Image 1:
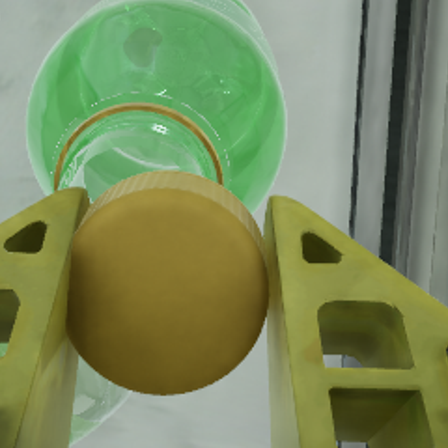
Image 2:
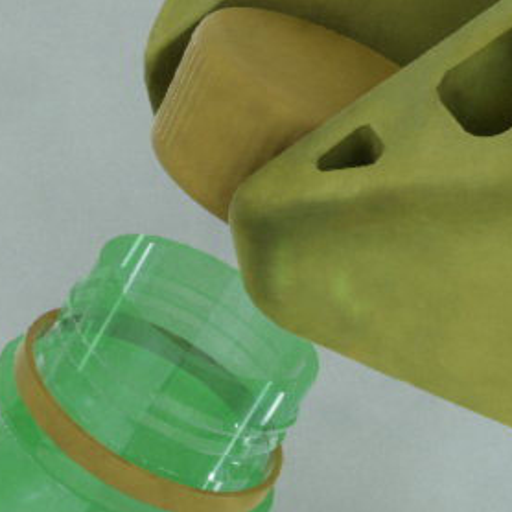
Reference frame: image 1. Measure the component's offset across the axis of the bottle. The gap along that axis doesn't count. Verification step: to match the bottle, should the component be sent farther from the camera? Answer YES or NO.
NO
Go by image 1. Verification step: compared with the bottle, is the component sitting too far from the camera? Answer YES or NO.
YES
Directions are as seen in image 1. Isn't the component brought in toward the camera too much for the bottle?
No
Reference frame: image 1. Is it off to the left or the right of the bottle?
right
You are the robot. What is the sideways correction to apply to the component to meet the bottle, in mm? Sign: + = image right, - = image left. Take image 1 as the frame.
-7.5 mm
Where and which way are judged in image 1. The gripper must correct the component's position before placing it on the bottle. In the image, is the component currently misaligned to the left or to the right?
To the right
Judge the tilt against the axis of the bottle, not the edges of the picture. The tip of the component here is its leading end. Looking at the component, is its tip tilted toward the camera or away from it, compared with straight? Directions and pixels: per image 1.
away
